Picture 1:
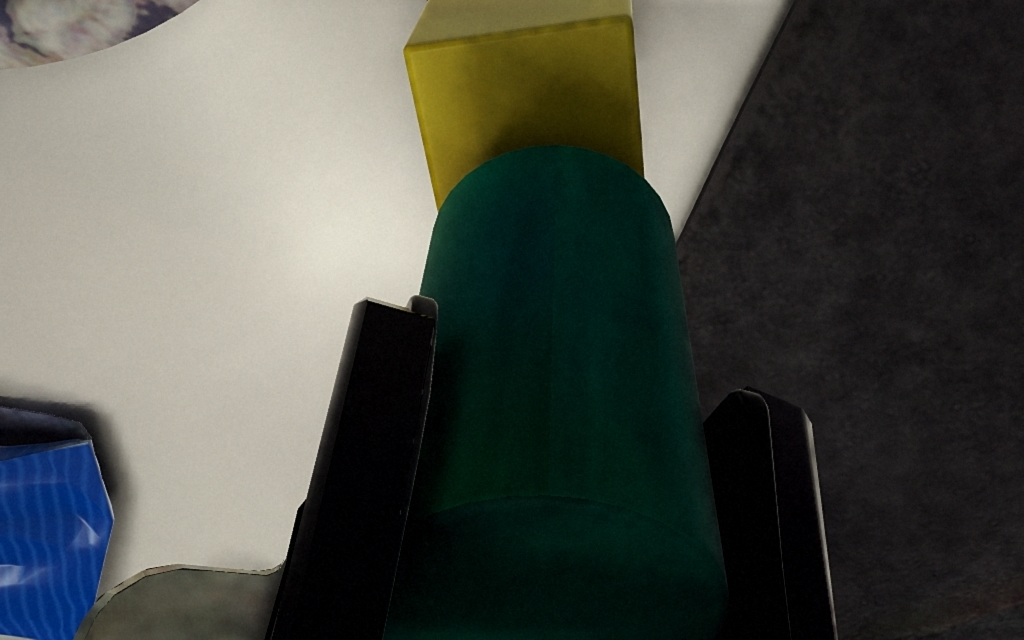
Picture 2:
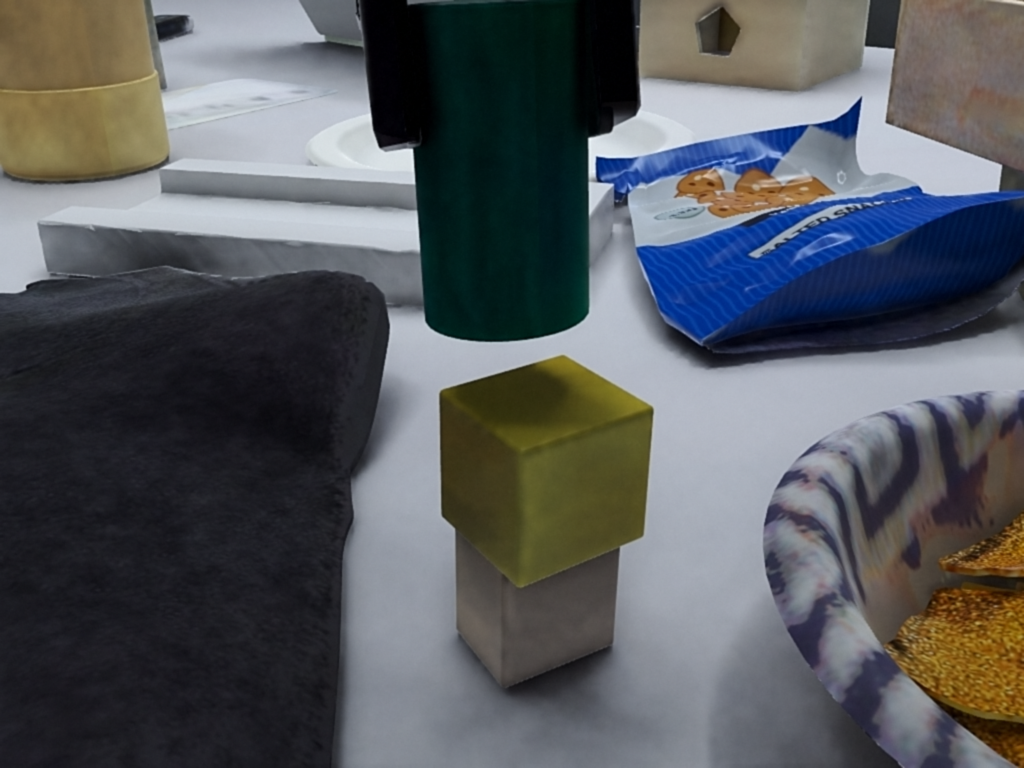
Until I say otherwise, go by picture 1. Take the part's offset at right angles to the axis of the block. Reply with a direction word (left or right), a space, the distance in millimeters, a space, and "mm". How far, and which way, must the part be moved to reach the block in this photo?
left 3.6 mm
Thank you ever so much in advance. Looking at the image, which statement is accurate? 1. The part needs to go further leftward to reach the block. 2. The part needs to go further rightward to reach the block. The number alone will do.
1
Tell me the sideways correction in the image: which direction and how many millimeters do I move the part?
Left, 3.6 mm
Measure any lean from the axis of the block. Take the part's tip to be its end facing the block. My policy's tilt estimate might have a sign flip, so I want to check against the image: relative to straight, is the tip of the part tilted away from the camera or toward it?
The tip is tilted toward the camera.
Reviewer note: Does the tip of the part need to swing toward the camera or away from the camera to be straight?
The tip needs to swing 4.5° away from the camera.
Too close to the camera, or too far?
Too far.
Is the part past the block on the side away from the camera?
Yes
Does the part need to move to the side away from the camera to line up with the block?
No
